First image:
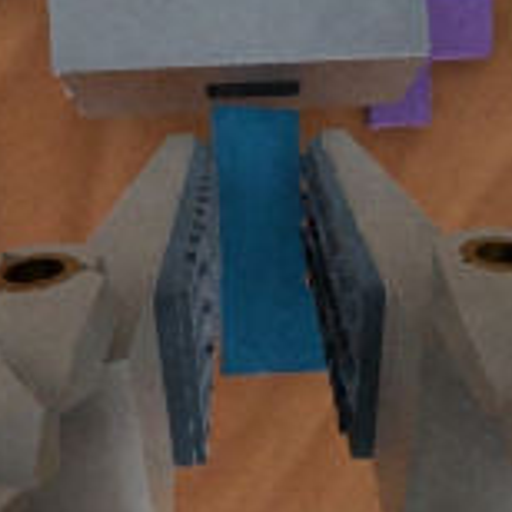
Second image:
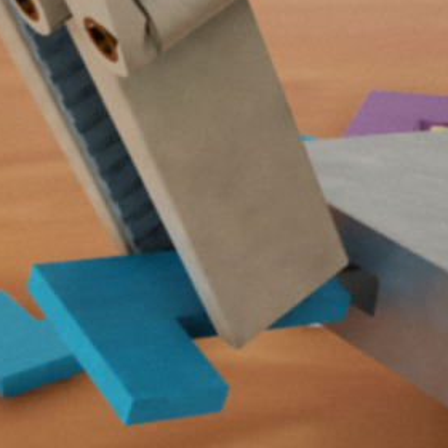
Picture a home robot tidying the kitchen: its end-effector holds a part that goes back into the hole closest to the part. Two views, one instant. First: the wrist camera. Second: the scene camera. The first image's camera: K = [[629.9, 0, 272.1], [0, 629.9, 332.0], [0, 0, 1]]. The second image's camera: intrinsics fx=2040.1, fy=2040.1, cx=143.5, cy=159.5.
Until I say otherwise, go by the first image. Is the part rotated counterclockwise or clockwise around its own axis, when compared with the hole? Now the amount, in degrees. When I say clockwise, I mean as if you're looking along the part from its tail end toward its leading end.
Clockwise, 13.9 degrees
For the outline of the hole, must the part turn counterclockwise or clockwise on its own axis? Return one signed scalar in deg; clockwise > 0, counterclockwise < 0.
-13.9
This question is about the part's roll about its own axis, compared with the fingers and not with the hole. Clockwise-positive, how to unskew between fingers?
-15.5°
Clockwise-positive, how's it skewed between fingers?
+15.5°
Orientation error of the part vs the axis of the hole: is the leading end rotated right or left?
Right
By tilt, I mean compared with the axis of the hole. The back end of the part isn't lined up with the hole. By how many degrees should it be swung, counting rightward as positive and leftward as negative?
+1.6°
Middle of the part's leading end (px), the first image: [254, 111]
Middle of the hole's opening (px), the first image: [253, 90]
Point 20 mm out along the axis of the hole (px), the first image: [261, 205]
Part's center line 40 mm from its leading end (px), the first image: [263, 345]
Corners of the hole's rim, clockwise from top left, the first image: [205, 84], [302, 80], [299, 95], [207, 99]
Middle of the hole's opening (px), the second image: [342, 277]
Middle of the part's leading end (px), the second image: [320, 278]
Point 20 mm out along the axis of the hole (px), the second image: [231, 292]
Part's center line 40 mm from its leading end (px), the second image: [83, 305]
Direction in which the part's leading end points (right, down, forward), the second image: [0.85, -0.06, 0.52]
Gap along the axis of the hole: 4 mm
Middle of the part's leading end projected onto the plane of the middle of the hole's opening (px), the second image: [341, 276]
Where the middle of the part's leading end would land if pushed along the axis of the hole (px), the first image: [252, 89]
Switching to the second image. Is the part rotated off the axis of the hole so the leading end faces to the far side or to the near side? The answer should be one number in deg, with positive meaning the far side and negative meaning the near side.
-1.4
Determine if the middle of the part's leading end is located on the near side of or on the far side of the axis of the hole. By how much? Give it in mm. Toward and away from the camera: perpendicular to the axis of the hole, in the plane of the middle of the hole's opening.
0 mm
